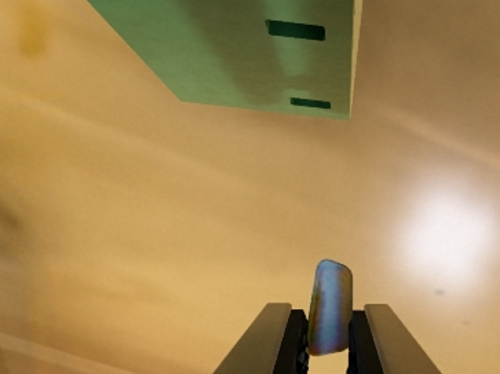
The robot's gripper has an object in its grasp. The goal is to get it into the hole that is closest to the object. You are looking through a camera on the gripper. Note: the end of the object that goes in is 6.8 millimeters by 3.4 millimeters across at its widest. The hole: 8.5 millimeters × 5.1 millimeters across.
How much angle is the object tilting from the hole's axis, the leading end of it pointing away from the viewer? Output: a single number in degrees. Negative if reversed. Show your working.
If it were straight, the object would be seen about 88° from end-on
It's seen about 82° from end-on
Its rear end leans 88 - 82 = 6° toward the viewer, so its leading end points away from the viewer
=> 6
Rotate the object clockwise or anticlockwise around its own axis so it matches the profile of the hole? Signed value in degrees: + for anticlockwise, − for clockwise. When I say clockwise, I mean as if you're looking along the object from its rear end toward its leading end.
8
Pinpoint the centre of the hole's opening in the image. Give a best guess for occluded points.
[295, 30]
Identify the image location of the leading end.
[334, 260]
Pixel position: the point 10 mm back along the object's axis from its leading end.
[328, 324]
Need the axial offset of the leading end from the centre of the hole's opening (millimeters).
31.4
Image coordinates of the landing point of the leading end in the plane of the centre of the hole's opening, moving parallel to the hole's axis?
[358, 39]
